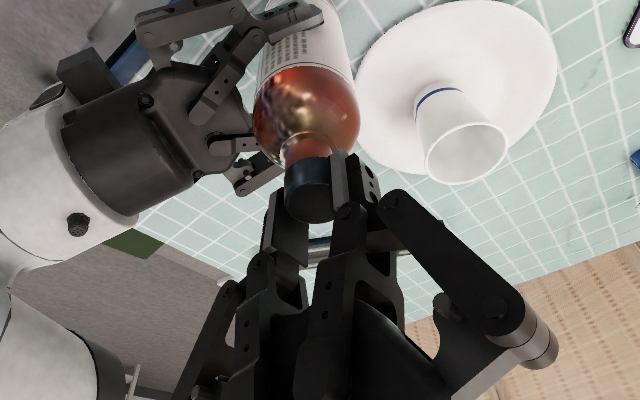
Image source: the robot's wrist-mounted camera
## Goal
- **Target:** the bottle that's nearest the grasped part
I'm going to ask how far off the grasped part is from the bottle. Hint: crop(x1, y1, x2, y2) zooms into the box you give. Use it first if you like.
crop(250, 130, 360, 240)
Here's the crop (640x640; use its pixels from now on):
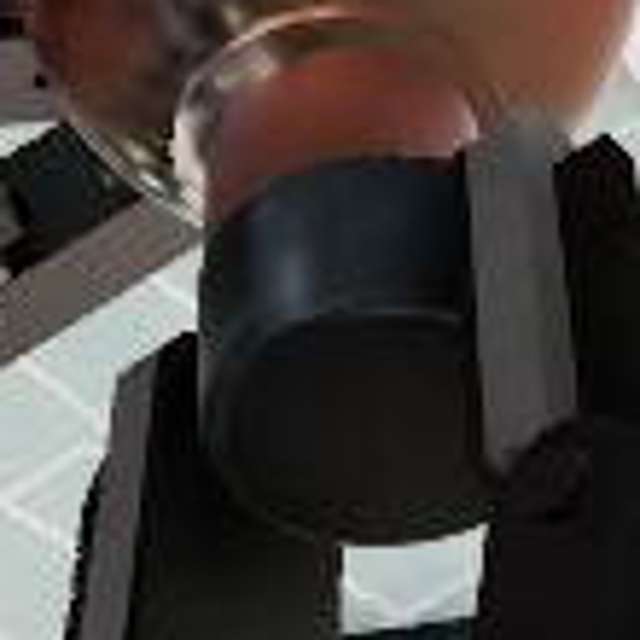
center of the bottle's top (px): [348, 264]
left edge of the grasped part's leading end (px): [197, 302]
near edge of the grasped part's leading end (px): [372, 150]
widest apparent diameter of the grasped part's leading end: 367 px
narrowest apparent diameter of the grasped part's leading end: 261 px
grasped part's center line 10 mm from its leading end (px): [387, 377]
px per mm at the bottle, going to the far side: 8.3
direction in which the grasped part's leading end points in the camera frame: [-0.07, -0.74, 0.67]
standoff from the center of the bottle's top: 6 mm
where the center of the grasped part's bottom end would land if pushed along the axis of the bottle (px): [376, 237]
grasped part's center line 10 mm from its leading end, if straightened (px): [386, 377]

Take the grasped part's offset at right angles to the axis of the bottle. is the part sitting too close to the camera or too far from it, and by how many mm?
too close to the camera, 3 mm

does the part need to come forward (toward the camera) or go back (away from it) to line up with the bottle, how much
back, 3 mm
